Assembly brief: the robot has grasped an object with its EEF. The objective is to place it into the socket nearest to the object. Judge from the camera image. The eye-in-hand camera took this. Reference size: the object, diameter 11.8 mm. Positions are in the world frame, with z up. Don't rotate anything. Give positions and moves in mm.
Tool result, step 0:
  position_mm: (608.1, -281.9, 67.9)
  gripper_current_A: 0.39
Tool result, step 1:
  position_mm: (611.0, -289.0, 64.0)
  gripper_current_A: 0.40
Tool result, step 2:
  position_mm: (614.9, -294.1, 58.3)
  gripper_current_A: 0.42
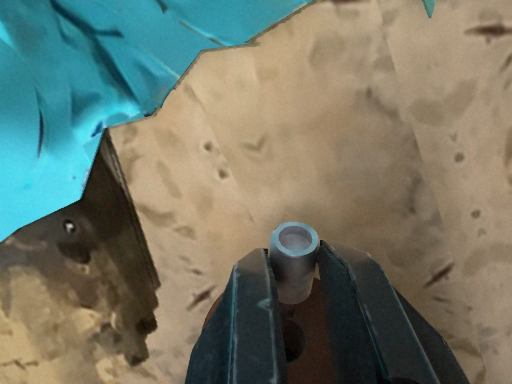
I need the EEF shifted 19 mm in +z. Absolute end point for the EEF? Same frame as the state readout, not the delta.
(614.9, -294.1, 77.3)
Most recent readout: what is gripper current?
0.42 A
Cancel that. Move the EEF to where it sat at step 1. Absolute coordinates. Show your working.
Now at (614.9, -294.1, 58.3)
Move by (-3.9, 5.1, 5.7)
x: 614.9 - 3.9 = 611.0
y: -294.1 + 5.1 = -289.0
z: 58.3 + 5.7 = 64.0
So: (611.0, -289.0, 64.0)
